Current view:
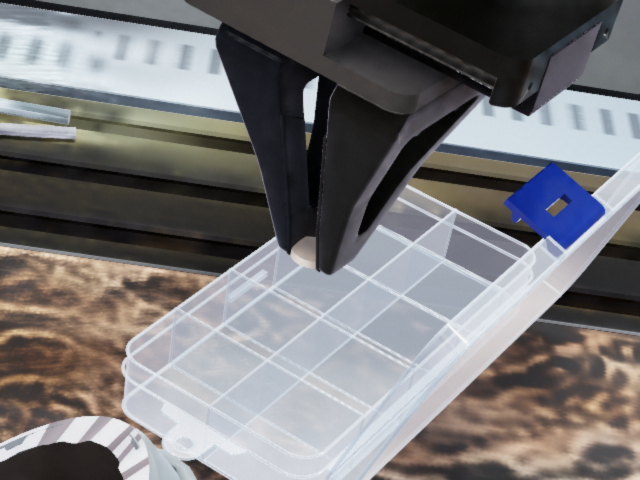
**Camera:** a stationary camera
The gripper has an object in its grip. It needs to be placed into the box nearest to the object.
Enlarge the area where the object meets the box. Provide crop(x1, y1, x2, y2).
crop(190, 150, 420, 380)
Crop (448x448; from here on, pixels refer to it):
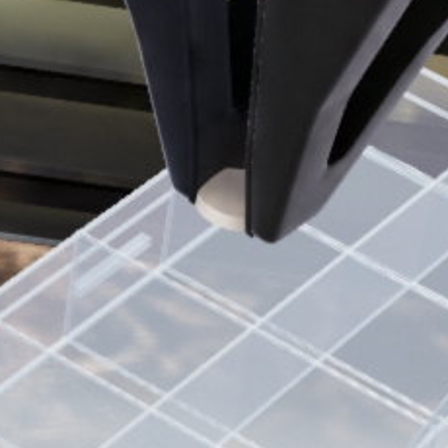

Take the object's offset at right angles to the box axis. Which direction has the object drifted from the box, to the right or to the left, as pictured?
It has drifted to the right.

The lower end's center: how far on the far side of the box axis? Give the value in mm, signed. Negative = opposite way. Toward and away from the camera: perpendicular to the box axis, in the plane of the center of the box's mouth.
5.6

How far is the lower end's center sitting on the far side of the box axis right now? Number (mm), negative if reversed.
5.6
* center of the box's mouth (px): (214, 242)
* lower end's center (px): (233, 212)
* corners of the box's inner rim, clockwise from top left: (82, 232), (178, 164), (343, 252), (252, 325)
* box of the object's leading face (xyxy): [193, 188, 273, 237]
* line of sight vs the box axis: 54°
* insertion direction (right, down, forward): [-0.15, 0.80, 0.57]
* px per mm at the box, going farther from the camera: 4.1
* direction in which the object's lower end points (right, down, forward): [-0.18, 0.80, 0.57]
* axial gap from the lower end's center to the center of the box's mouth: 1.9 mm
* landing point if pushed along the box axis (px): (231, 223)
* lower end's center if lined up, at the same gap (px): (216, 232)
